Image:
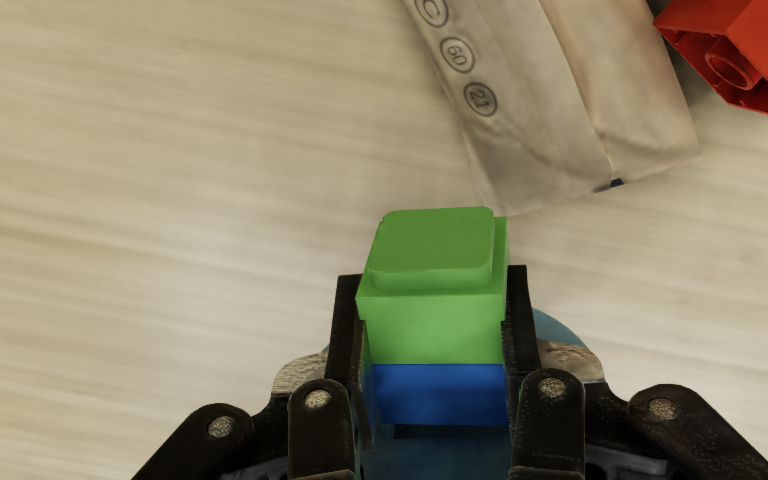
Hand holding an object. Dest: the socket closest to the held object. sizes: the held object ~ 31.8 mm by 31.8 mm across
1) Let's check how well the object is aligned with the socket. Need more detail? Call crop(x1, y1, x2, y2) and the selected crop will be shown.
crop(260, 100, 640, 480)
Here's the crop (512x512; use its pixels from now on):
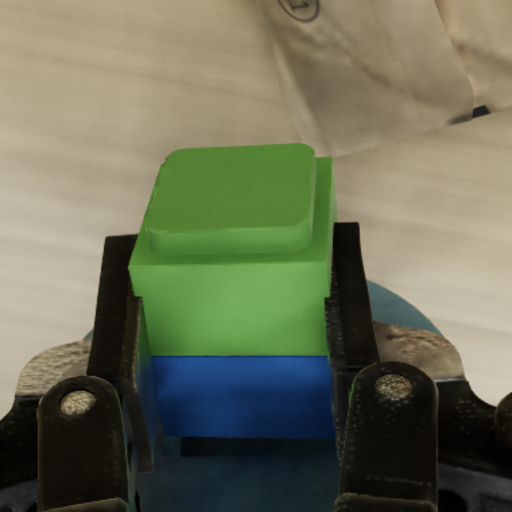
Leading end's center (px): (258, 376)
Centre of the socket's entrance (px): (251, 389)
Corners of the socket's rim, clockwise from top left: (175, 335), (332, 328), (341, 452), (162, 457)
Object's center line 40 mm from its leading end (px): (234, 199)
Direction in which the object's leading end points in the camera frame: [0.15, 0.84, 0.52]
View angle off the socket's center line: 44°
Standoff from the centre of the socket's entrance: 0.0049 m
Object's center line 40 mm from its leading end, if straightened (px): (238, 205)
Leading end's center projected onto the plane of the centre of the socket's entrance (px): (260, 394)

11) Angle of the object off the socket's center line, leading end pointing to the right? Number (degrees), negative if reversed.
1

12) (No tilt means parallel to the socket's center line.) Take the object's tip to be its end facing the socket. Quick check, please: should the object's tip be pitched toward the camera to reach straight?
No

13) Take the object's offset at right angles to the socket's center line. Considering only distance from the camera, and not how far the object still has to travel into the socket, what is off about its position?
It is too close to the camera

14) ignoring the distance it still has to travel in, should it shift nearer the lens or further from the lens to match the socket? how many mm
further from the lens, 1.6 mm

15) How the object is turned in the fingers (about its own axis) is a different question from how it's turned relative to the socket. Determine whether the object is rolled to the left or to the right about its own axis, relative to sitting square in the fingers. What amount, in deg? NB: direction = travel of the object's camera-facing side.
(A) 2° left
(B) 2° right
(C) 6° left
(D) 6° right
C

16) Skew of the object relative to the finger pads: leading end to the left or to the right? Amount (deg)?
Right, 2°

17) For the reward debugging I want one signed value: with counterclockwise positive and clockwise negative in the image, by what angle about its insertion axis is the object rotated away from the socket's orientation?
-4°

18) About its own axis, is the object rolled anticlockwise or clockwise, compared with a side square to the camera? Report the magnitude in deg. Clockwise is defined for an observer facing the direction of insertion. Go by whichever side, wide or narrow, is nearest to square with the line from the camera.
Clockwise, 10°
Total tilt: 2°
